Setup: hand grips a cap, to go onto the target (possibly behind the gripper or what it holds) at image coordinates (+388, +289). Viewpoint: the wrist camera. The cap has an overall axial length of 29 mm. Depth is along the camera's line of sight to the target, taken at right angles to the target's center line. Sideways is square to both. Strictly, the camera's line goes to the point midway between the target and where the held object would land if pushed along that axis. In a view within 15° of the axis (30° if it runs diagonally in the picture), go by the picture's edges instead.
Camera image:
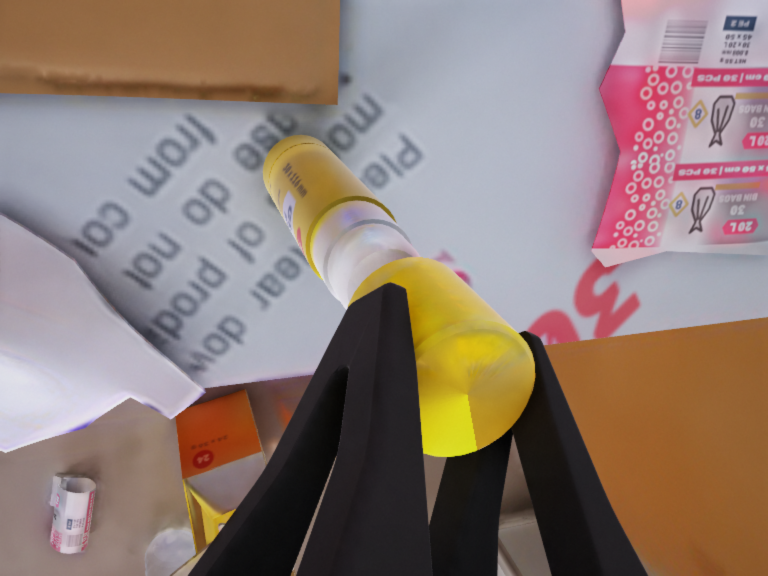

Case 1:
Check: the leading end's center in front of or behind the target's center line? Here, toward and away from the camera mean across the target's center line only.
in front
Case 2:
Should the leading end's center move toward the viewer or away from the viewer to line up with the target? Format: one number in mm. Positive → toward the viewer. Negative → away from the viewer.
-2.1
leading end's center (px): [407, 318]
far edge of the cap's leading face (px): [439, 359]
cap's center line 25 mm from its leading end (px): [457, 381]
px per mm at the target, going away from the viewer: 3.9
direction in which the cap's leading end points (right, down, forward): [-0.31, -0.39, 0.87]
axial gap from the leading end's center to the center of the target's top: 16.8 mm
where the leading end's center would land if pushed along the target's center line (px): [381, 284]
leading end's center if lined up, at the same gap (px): [414, 323]
